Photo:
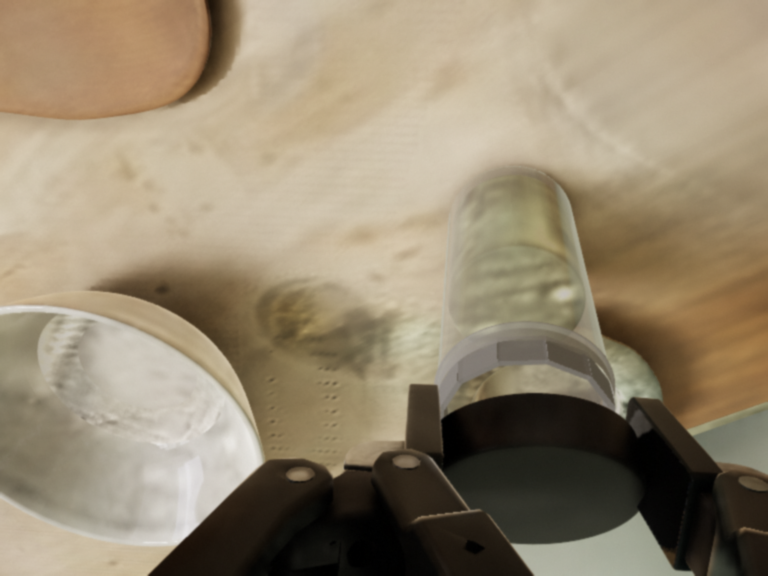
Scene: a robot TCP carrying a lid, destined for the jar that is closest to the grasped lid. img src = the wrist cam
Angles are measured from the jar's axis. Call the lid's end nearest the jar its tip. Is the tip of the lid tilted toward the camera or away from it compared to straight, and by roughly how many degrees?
Toward the camera, 11°
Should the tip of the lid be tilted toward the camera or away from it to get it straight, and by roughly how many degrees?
Away from the camera, 11°
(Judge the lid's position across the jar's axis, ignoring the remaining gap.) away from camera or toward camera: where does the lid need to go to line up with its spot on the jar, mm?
toward camera, 0.7 mm
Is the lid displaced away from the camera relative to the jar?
Yes
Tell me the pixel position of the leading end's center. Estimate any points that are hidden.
[528, 451]
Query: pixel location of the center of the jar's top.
[525, 425]
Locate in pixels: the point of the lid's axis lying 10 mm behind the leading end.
[531, 490]
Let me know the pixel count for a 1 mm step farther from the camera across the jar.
2.8
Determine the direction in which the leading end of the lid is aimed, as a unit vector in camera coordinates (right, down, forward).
[0.07, -0.73, 0.68]
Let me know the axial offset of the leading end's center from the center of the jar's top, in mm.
7.7 mm
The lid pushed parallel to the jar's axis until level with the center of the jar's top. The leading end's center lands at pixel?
[526, 427]
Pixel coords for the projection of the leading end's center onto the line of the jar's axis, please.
[527, 449]
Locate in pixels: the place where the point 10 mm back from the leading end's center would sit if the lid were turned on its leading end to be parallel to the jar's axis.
[531, 485]
